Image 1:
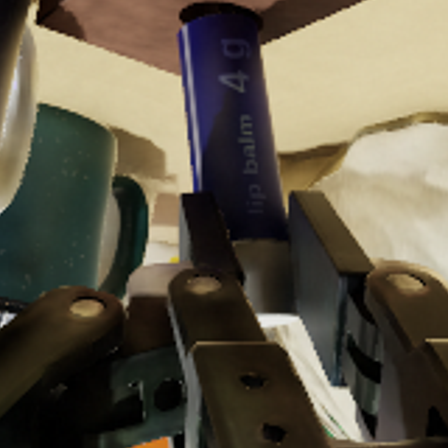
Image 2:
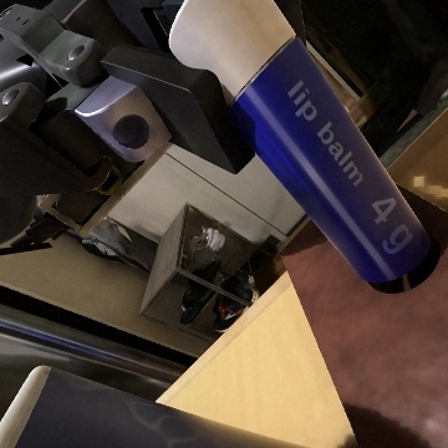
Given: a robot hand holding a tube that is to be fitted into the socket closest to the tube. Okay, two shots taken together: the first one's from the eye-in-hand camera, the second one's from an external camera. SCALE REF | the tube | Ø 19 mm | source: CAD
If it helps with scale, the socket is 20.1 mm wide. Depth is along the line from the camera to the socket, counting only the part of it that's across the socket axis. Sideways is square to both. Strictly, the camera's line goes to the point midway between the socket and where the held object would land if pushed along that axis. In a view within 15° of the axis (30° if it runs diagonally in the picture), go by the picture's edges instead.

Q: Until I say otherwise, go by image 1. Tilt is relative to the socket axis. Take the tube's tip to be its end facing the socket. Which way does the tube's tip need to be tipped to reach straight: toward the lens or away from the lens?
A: Toward the lens, by 3°.

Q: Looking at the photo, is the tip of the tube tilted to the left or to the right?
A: To the left.

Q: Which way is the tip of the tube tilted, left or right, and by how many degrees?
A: Left, 13 degrees

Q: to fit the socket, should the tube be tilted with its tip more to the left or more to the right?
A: right
